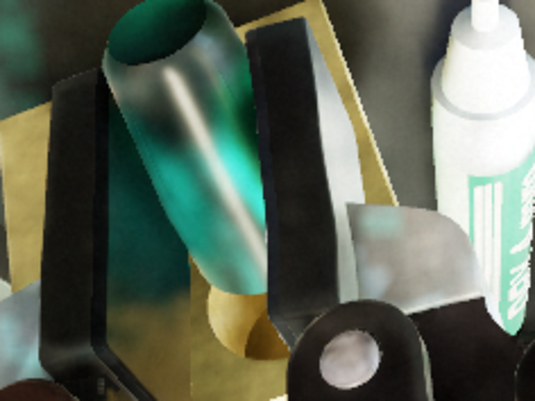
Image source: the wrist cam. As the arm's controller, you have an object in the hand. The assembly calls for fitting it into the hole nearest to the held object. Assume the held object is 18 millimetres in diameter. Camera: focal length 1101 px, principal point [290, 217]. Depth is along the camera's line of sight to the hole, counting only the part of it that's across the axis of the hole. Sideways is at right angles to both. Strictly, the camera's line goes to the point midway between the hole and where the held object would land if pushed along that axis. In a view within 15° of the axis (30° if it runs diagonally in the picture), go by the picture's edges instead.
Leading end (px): [263, 236]
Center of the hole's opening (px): [278, 293]
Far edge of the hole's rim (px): [248, 242]
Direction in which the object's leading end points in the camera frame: [0.33, 0.63, 0.70]
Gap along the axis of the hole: 10.0 mm
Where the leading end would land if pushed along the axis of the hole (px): [286, 276]
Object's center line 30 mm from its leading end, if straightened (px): [173, 81]
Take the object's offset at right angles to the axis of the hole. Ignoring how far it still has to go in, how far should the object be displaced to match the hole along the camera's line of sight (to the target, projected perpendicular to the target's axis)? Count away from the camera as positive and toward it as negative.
-1.6 mm
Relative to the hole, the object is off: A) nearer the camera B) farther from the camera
B
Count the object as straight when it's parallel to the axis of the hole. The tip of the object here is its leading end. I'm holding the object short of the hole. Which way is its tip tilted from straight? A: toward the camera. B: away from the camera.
A
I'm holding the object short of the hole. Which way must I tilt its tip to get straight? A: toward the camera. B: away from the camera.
B
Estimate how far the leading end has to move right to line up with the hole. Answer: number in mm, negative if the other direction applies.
-2.1
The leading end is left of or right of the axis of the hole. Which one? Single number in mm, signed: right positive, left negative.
2.1
